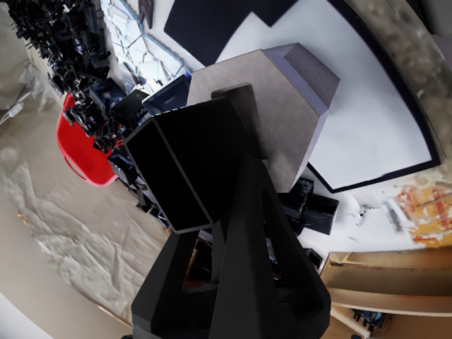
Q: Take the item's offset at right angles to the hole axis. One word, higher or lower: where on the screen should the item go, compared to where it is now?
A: higher

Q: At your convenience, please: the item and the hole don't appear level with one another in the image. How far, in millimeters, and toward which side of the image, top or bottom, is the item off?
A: Toward the bottom, 4 mm

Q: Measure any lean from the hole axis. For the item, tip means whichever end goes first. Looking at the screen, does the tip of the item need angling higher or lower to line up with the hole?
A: Lower

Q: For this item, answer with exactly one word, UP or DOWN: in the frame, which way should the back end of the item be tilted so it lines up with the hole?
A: UP

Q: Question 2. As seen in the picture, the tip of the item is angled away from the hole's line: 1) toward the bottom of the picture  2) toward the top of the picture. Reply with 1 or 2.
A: 2

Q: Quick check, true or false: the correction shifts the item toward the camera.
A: True

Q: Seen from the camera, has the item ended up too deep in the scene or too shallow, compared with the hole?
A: Too deep

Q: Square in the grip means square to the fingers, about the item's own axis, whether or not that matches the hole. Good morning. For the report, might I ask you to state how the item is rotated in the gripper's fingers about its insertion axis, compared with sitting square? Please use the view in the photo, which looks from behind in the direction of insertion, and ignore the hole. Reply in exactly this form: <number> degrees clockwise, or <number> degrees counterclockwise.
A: 5 degrees counterclockwise

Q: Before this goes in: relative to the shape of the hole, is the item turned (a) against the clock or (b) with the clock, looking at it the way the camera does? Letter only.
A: a
